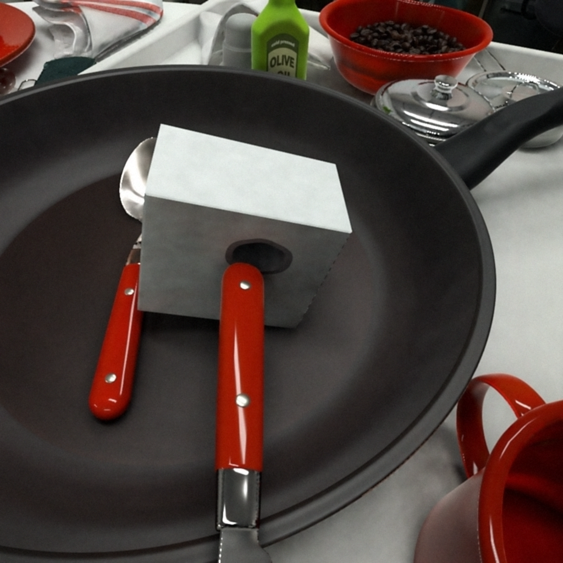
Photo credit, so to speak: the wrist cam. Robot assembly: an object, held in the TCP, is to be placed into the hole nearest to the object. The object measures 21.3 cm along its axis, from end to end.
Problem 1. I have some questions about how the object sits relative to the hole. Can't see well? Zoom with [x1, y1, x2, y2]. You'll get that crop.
[120, 150, 370, 400]
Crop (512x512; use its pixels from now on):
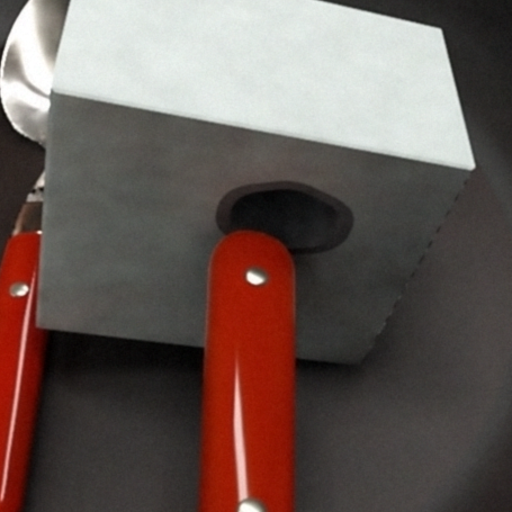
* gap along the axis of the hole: 0.5 mm
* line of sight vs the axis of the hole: 46.6°
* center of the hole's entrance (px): (285, 220)
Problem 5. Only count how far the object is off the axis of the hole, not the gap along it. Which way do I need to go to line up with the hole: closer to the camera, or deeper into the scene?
Closer to the camera.
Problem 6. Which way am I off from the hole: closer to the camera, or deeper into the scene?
Deeper into the scene.
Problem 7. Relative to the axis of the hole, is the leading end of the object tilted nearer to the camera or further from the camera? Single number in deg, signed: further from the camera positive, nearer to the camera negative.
4.6
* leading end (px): (252, 238)
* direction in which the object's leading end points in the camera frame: [-0.05, -0.71, 0.70]
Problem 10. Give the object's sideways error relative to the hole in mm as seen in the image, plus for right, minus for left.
-7.0 mm
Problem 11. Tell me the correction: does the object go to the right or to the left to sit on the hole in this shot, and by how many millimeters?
To the right, 7.0 millimeters
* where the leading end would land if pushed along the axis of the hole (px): (252, 236)
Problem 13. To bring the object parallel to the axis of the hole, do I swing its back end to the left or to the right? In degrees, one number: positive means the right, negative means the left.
0.7
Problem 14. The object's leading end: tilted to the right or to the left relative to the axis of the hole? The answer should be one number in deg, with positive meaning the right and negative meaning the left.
0.7
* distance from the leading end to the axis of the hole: 8.5 mm
